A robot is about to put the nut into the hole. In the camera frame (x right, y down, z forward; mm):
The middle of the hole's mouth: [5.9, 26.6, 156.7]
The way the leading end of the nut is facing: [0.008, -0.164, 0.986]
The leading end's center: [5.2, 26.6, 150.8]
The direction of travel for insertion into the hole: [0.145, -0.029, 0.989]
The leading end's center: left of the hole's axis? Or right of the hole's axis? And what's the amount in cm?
0.02 cm right
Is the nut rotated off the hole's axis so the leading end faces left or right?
Left
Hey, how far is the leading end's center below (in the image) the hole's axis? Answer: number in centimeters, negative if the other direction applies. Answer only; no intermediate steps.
-0.02
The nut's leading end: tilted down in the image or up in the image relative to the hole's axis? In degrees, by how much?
7.7 degrees up
